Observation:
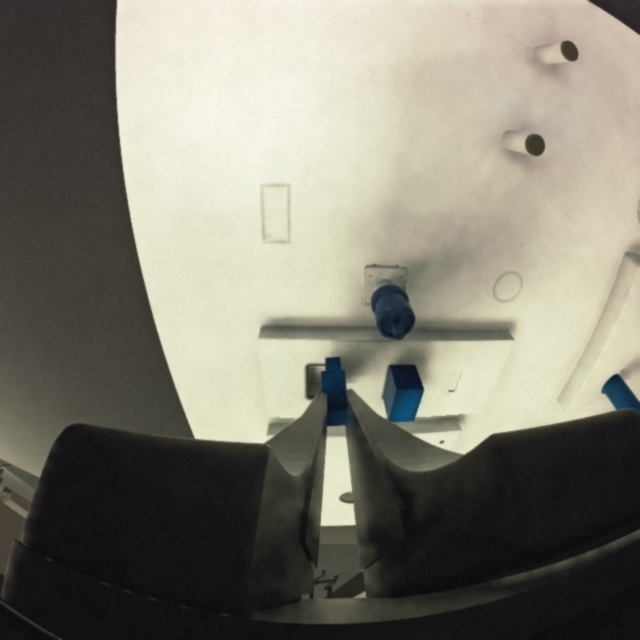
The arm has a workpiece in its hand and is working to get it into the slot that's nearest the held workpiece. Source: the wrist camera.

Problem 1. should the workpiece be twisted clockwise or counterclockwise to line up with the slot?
clockwise

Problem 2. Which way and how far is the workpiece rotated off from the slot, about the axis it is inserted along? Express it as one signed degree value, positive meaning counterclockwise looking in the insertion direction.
+7.9°

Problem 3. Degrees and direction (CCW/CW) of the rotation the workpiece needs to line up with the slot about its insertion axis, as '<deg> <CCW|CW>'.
7.9 CW

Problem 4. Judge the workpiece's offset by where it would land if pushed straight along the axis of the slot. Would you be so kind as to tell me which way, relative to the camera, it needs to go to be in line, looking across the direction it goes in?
Away from the camera

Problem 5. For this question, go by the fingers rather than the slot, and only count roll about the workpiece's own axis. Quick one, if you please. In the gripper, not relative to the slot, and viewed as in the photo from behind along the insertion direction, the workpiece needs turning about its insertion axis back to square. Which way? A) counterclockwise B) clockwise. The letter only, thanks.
B

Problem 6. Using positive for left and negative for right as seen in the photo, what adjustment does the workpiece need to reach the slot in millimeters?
+7.3 mm

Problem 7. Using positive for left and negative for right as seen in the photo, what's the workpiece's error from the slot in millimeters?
-7.3 mm
